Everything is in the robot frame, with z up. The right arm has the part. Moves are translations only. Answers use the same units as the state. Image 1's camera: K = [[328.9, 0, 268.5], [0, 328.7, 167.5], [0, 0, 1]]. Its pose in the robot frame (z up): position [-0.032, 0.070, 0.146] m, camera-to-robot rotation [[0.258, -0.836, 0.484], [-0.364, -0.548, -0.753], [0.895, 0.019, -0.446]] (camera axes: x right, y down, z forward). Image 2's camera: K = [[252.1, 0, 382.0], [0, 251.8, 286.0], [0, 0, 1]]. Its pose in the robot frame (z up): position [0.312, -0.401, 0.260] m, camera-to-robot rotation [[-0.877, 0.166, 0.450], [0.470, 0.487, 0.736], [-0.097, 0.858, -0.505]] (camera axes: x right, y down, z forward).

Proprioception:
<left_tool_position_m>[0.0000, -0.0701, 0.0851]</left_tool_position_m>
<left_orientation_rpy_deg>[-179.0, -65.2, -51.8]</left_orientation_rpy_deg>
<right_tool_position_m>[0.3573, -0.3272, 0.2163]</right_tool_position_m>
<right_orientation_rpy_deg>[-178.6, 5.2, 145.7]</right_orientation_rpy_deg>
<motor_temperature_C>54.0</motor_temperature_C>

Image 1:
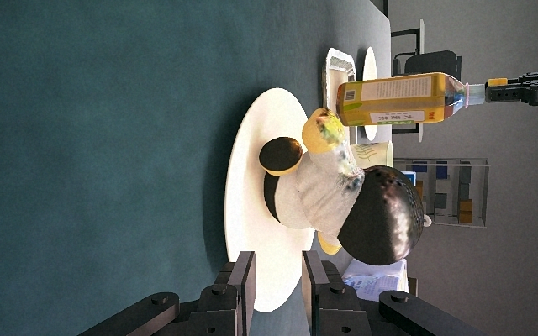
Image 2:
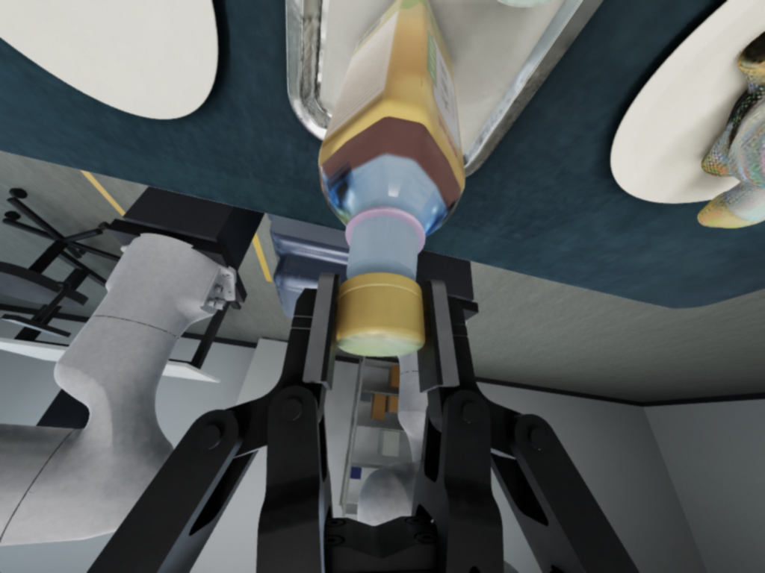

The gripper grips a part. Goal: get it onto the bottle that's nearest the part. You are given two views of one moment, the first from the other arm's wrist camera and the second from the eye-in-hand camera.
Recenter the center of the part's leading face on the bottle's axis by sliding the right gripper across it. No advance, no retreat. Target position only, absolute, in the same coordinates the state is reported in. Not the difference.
[0.3558, -0.3303, 0.2163]
